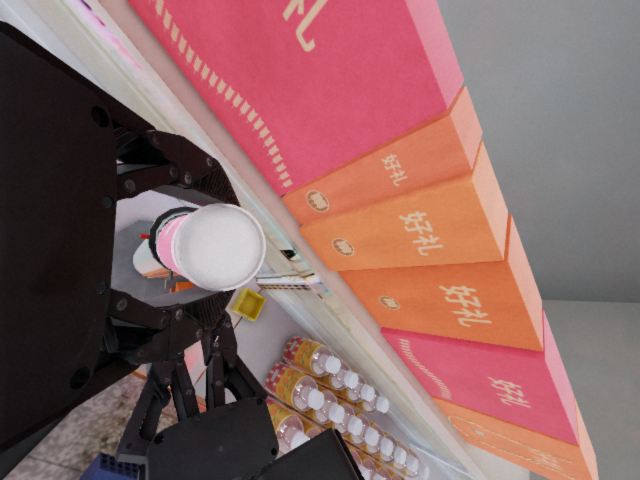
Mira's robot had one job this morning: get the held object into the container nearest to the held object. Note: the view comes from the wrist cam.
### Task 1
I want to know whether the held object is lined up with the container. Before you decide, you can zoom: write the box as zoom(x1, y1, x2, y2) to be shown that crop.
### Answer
zoom(130, 180, 260, 310)
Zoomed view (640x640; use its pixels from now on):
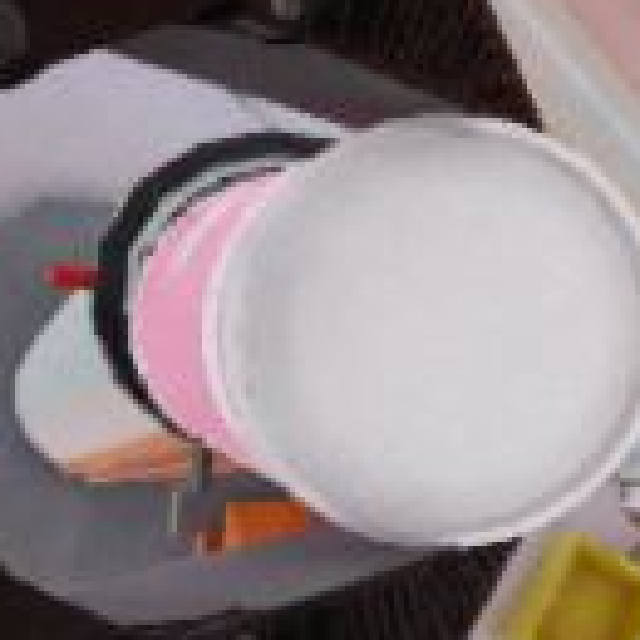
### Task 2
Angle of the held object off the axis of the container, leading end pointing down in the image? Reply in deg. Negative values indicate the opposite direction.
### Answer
-8.0
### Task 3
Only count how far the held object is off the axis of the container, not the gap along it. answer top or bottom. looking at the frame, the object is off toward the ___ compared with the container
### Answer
bottom
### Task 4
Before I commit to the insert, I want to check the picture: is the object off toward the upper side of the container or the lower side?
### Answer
It's off toward the lower side in the picture.
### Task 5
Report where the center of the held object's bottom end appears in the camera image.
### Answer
[302, 320]
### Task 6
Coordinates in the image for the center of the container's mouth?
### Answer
[296, 294]
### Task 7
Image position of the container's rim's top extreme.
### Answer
[310, 158]
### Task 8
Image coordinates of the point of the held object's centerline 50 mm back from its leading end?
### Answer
[365, 324]
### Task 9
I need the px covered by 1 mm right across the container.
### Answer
4.7
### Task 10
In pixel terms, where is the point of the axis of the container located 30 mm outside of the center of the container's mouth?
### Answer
[332, 274]
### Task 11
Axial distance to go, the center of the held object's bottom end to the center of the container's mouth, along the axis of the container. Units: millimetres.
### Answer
Can't tell exactly at this size: about 10 to 42 mm. A closer look would settle it.
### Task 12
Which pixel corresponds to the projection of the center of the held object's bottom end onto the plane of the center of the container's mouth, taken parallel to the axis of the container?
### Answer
[269, 336]
